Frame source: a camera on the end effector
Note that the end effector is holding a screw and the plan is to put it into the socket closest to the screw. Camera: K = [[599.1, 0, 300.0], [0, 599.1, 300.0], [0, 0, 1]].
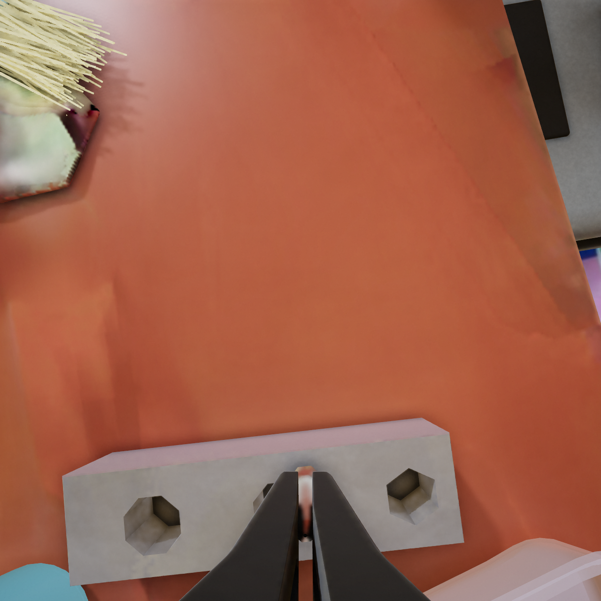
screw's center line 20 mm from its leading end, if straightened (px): (305, 502)

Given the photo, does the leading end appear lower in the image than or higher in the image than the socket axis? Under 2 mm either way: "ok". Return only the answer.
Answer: higher

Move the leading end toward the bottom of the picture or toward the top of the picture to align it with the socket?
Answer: down
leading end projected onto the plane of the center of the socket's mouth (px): (306, 480)
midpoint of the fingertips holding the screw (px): (305, 497)
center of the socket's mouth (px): (282, 511)
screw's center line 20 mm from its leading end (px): (305, 501)

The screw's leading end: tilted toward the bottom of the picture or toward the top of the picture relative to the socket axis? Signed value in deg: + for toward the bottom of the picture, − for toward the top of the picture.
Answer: 0
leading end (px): (306, 481)
